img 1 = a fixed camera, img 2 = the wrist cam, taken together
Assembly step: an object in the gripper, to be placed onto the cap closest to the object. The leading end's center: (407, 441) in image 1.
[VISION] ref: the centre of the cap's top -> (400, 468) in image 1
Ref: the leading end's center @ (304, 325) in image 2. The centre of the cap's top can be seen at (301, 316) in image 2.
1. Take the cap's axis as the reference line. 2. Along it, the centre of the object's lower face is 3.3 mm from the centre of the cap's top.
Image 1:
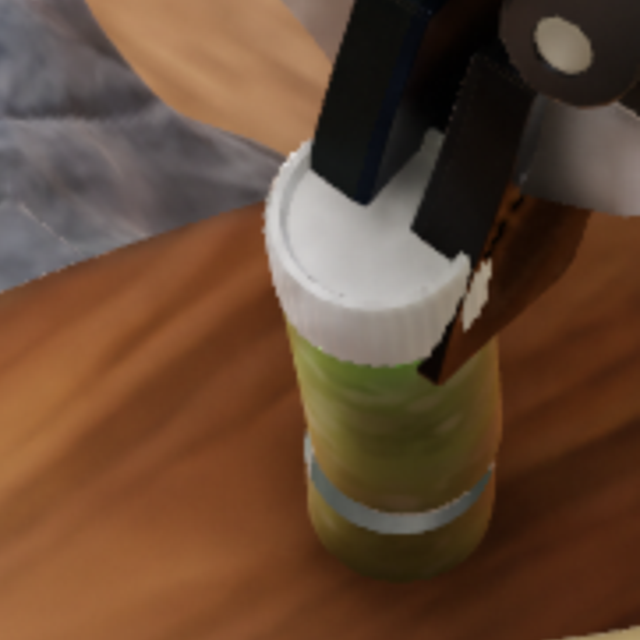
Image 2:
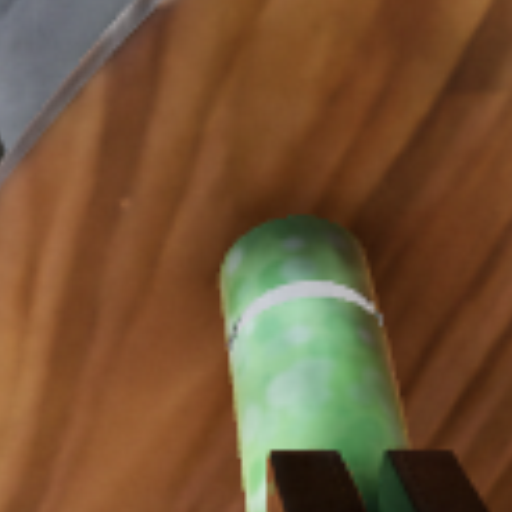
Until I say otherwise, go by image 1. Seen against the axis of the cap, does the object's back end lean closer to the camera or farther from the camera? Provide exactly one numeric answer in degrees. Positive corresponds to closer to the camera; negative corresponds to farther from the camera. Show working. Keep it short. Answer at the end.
Leading end at (407, 441)
50 mm back along its center line: (385, 232)
If it were straight, that would be at (408, 202)
The difference has a component of 28.9 px closer to the camera
At about 10.54 px/mm, that's 28.9 / 10.54 = 2.7 mm
Its back end leans asin(2.7 / 50) = 3° that way, so its leading end points farther from the camera
=> 3
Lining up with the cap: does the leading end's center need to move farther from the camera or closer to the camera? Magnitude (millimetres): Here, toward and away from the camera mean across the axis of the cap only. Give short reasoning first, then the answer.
Image 1: leading end at (407, 441), cap at (400, 468)
Image 2: leading end at (304, 325), cap at (301, 316)
Let g be the gap along the axis, d the offset away from image 1's camera, and s the offset to the right in image 1
s ≈ 0.7 mm
In image 1 it looks 2.6 mm out along the axis: 0.4 g + 0.92 d = 2.6
In image 2 it looks 1.0 mm out along the axis: 0.65 g - 0.69 d - 0.31 s = 1.0
Solving: g = 3.3 mm, d = 1.4 mm
=> closer, 1.4 mm
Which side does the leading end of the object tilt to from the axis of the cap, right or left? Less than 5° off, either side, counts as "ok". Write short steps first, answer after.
Leading end at (407, 441)
50 mm back along its center line: (385, 232)
If it were straight, that would be at (408, 202)
The difference has a component of 22.9 px left
At about 12.02 px/mm, that's 22.9 / 12.02 = 1.9 mm
Its back end leans asin(1.9 / 50) = 2° that way, so its leading end points right
=> ok
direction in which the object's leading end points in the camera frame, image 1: [0.20, 0.34, 0.92]
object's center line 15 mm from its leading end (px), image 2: (320, 419)
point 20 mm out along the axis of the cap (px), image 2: (324, 433)
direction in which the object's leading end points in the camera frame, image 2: [-0.04, -0.67, 0.74]
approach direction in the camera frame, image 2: [-0.03, -0.62, 0.78]
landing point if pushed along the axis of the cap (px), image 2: (300, 307)
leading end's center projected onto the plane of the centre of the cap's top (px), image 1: (407, 455)
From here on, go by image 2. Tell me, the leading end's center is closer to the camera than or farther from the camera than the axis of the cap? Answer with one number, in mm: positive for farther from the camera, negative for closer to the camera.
-1.5
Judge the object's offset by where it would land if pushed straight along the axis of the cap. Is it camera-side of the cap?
Yes.
